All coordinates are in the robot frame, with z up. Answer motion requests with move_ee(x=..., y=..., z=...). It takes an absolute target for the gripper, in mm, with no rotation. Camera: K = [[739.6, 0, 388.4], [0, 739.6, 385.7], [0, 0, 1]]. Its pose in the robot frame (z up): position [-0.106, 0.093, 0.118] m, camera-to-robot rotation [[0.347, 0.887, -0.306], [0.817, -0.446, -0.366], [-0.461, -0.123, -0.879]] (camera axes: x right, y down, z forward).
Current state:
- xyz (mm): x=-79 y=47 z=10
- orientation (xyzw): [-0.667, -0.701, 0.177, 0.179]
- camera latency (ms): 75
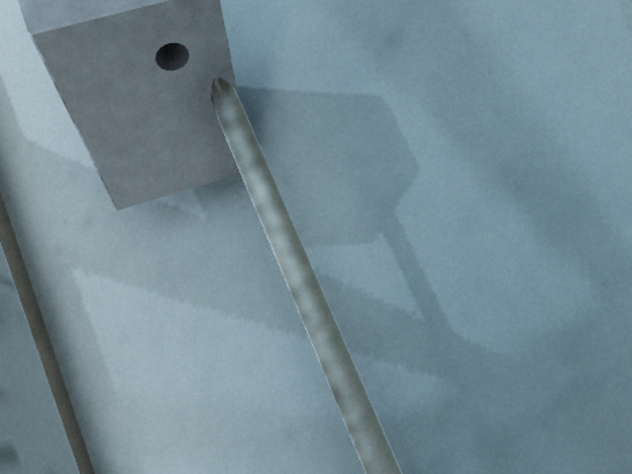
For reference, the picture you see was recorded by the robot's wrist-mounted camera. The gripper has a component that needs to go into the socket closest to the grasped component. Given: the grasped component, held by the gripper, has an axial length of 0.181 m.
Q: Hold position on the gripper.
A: move_ee(x=-79, y=47, z=10)

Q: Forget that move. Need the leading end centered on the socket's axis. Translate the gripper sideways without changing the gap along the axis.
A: move_ee(x=-79, y=43, z=16)

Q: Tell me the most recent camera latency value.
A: 75 ms
